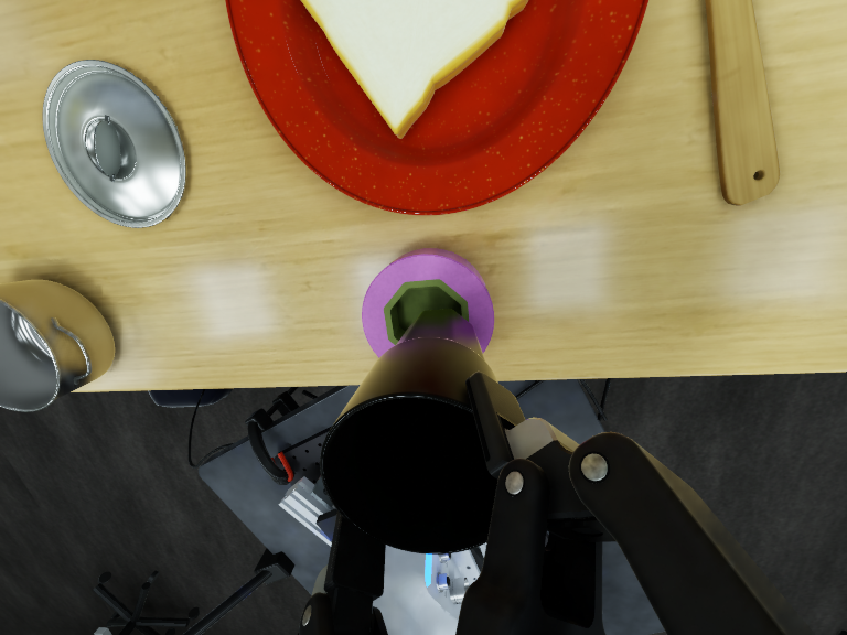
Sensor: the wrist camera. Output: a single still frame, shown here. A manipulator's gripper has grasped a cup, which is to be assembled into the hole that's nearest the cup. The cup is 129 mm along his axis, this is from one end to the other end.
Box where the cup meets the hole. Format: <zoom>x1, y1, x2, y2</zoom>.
<zoom>280, 190, 630, 540</zoom>
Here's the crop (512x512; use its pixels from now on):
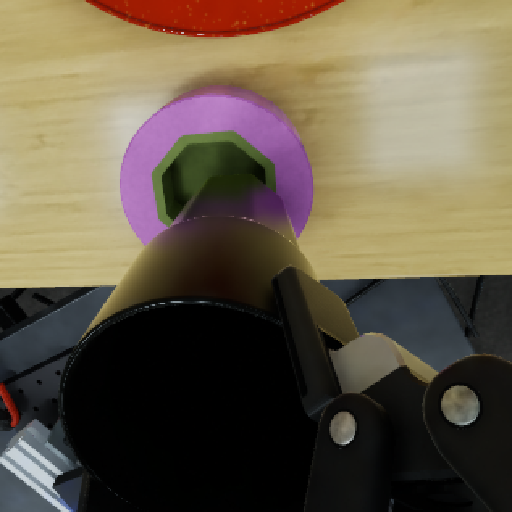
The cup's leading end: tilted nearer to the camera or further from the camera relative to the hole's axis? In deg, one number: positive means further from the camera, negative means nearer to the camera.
0
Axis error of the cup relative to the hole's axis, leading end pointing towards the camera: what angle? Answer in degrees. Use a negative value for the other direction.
0
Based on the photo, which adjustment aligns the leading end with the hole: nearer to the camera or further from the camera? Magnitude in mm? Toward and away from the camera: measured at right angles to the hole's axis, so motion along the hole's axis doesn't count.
9.7 mm nearer
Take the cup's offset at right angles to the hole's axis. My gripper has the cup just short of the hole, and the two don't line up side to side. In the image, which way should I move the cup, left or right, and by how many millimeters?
Left, 13.4 mm
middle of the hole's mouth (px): (214, 192)
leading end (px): (235, 220)
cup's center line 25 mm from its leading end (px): (232, 241)
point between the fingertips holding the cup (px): (205, 346)
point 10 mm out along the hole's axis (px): (212, 199)
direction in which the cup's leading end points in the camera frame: [0.11, -0.33, 0.94]
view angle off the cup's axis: 24°
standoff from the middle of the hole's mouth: 8.2 mm
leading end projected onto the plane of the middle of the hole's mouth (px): (236, 214)
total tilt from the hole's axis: 1°
